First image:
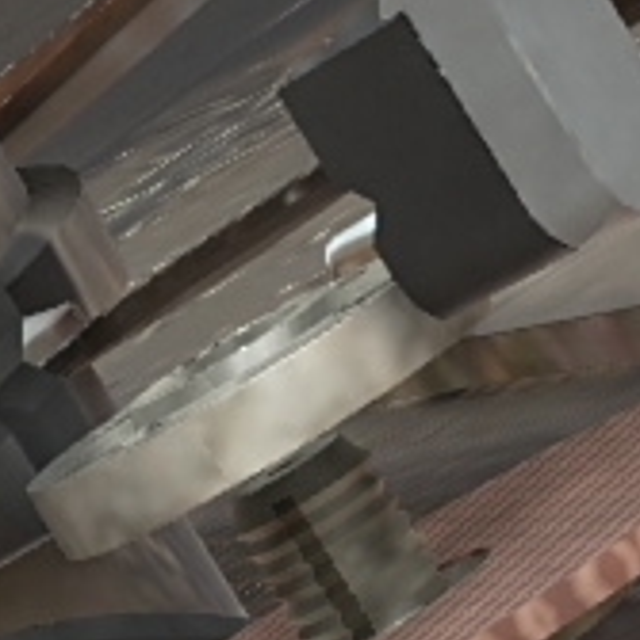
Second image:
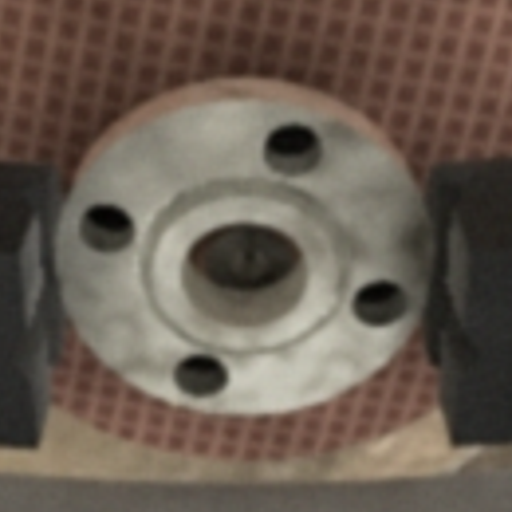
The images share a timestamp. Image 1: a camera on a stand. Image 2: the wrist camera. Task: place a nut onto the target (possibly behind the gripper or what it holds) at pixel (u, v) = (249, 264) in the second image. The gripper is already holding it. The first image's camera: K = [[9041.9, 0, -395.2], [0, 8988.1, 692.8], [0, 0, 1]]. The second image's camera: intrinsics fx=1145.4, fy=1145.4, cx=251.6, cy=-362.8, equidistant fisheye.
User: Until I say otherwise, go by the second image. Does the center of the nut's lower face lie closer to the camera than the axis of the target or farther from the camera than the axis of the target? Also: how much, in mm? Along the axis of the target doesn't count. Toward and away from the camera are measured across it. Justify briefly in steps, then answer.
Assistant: The second image: leading end at [244, 241], target at [249, 264]
The first image: leading end at [280, 431], target at [284, 465]
Let g be the gap along the axis, d the offset away from the second image's camera, and s the offset to the right in the second image
s ≈ -0.4 mm
In the second image it looks -2.0 mm out along the axis: 0.5 g + 0.86 d = -2.0
In the first image it looks 1.9 mm out along the axis: 0.99 g - 0.1 d - 0.04 s = 1.9
Solving: g = 1.6 mm, d = -3.2 mm
Final answer: 3.2 mm closer

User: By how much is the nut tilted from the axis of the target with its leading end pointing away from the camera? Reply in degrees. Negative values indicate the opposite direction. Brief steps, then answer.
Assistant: Leading end at [244, 241]
10 mm back along its center line: [244, 302]
If it were straight, that would be at [244, 302]
The difference has a component of 0.8 px closer to the camera
At about 10.8 px/mm, that's 0.8 / 10.8 = 0.1 mm
Its tail end leans asin(0.1 / 10) = 1° that way, so its leading end points farther from the camera
Final answer: 1

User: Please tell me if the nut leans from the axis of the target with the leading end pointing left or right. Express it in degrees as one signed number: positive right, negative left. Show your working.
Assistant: Leading end at [244, 241]
10 mm back along its center line: [244, 302]
If it were straight, that would be at [244, 302]
The difference has a component of 0.3 px right
At about 13.49 px/mm, that's 0.3 / 13.49 = 0.0 mm
Its tail end leans asin(0.0 / 10) = 0° that way
Final answer: 0

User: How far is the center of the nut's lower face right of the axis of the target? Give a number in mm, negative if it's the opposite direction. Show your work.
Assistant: Leading end at [244, 241], target at [249, 264]
Gap along the axis ≈ 1.6 mm
Pushed straight on, it lands at [244, 232]
Its miss has a component of 4.8 px left
Scale that way ≈ 11.93 px/mm
Offset = 4.8 / 11.93 = 0.4 mm
Final answer: -0.4
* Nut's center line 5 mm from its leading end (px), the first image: [237, 361]
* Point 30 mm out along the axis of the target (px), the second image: [251, 490]
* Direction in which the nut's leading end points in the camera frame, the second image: [-0.01, 0.03, 1.00]
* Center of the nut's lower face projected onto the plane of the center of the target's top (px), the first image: [294, 453]

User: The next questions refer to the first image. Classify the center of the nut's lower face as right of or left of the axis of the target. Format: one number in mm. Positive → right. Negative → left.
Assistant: 0.9

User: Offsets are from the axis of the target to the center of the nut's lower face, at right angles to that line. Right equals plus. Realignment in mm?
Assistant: -0.9 mm

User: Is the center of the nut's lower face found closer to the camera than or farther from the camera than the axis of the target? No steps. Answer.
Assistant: Farther
